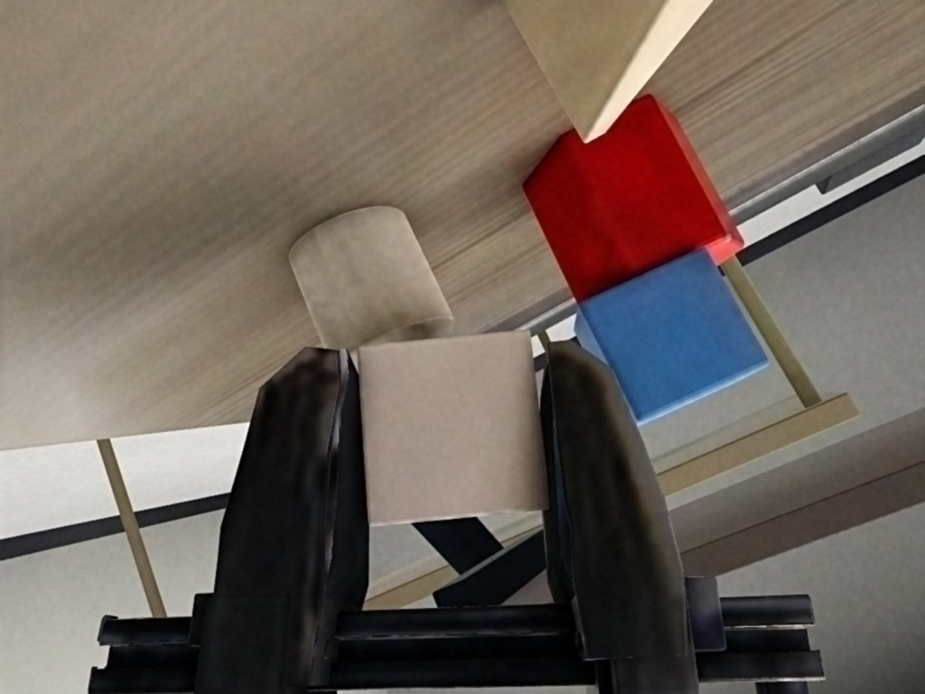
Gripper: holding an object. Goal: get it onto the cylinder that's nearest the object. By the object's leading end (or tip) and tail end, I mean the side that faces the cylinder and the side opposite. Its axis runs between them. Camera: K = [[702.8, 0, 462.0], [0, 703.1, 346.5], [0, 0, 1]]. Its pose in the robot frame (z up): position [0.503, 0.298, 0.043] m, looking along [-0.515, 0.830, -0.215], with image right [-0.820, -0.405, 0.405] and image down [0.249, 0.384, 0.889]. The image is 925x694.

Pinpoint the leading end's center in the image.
x=451, y=372
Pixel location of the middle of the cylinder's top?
x=396, y=349
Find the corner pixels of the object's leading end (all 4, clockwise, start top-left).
x=355, y=345, x=530, y=328, x=514, y=389, x=399, y=401
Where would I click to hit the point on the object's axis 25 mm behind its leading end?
x=462, y=495
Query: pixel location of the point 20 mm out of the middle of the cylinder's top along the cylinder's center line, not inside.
x=430, y=428
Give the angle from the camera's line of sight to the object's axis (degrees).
79 deg
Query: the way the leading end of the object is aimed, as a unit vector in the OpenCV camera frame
[-0.09, -0.97, 0.22]
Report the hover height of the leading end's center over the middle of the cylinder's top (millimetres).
13.2 mm
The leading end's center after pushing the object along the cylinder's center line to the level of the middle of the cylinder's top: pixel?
x=426, y=316
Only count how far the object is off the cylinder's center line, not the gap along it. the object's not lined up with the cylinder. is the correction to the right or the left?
to the left
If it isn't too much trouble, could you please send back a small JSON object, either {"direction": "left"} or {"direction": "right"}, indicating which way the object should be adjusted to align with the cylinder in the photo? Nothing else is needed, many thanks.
{"direction": "left"}
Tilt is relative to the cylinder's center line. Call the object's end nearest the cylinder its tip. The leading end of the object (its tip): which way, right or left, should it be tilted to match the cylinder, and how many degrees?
Left, 18°
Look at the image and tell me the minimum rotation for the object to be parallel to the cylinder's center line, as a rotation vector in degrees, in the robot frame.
[9, -16, 0]
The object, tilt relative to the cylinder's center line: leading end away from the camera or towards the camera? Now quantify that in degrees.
0 deg
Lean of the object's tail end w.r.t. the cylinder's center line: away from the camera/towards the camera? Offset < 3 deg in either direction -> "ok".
ok
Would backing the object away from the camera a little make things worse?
No
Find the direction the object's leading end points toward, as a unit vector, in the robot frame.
[-0.28, -0.15, -0.95]
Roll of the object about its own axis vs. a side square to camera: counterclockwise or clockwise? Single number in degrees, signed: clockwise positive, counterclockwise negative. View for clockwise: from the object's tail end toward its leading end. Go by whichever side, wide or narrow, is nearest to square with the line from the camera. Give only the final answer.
-1
